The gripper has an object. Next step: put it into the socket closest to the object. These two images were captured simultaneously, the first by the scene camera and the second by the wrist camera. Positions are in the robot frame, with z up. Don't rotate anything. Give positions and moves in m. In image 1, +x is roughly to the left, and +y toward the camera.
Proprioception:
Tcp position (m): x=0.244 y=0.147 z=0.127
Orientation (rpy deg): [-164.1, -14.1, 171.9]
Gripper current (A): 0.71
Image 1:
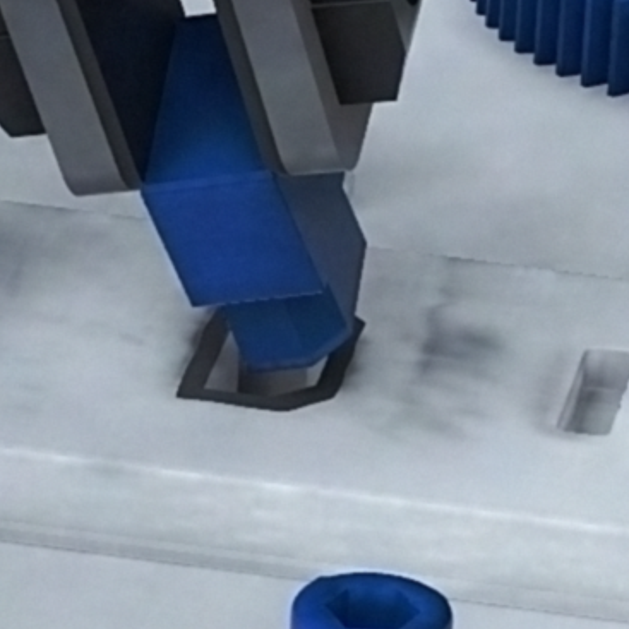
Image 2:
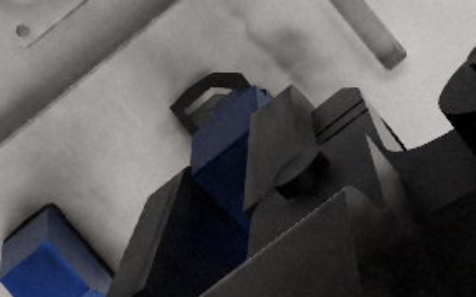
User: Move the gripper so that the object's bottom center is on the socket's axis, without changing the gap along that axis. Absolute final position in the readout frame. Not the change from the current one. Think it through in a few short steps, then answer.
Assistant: Now at x=0.244 y=0.147 z=0.127
Move by x=0.003 y=-0.003 z=0.000
x: 0.244 + 0.003 = 0.247
y: 0.147 - 0.003 = 0.144
z: 0.127 + 0.000 = 0.127
So: x=0.247 y=0.144 z=0.127

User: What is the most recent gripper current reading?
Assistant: 0.71 A
